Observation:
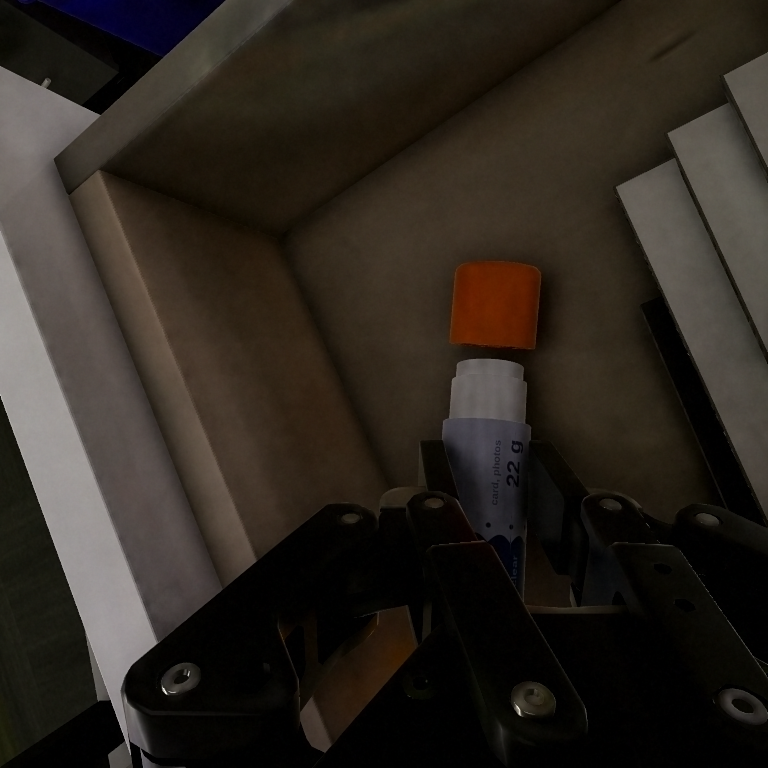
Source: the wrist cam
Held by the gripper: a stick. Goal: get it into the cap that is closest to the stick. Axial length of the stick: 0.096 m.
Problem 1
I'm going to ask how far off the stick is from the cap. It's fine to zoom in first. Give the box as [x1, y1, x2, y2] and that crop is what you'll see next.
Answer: [340, 250, 670, 580]
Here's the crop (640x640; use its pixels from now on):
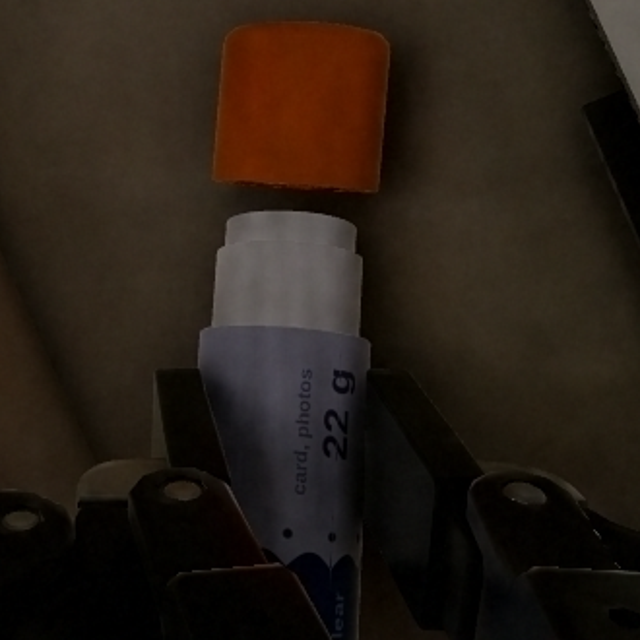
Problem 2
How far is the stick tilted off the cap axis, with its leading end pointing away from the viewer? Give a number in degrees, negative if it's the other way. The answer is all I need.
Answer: 14
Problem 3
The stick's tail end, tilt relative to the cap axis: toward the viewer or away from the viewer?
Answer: Toward
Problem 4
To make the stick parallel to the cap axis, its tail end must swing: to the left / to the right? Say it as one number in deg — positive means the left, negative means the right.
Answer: 1
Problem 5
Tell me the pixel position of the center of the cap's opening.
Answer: [294, 186]
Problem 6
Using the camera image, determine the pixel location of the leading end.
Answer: [290, 226]
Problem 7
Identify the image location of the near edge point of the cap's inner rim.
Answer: [294, 184]
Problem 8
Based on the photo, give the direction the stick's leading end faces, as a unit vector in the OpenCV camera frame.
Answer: [0.09, -0.98, 0.19]
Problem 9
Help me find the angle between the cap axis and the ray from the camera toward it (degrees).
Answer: 89°
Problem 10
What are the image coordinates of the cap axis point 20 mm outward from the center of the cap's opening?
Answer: [283, 307]
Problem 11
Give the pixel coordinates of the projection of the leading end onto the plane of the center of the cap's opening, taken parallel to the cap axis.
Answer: [294, 186]
